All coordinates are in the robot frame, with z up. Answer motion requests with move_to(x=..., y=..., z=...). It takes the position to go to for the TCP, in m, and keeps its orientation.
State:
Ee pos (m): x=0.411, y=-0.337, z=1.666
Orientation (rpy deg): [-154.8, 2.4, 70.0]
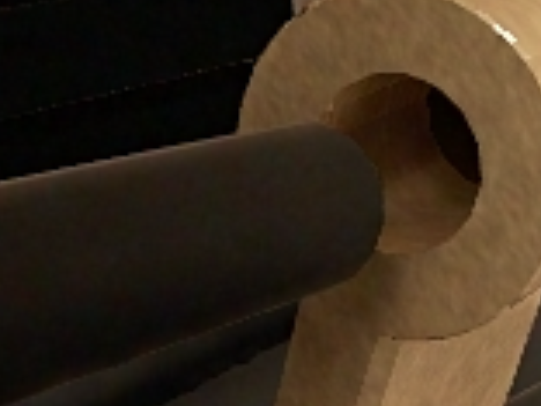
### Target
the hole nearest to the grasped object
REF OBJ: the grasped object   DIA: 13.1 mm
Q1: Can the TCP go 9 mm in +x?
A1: move_to(x=0.420, y=-0.337, z=1.666)
